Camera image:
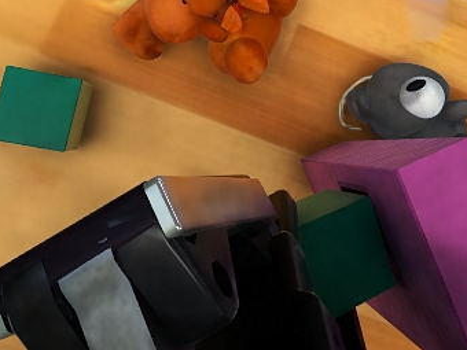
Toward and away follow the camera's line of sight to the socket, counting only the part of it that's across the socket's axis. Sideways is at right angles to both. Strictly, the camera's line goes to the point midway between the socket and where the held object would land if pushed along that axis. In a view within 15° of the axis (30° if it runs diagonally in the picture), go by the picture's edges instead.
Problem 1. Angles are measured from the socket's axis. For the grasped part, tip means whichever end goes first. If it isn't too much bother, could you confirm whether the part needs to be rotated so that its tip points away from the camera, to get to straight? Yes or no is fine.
No
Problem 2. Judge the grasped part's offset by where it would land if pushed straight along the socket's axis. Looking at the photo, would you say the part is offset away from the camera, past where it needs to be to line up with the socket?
No
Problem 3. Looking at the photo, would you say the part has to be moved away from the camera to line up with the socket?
Yes
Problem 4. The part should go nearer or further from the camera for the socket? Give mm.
Further, 5.2 mm.
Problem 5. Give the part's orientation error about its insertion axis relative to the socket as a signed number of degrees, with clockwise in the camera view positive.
5°
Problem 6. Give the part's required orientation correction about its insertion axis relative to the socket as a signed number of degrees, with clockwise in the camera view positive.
-5°
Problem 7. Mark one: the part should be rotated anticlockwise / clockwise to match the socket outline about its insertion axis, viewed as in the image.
anticlockwise
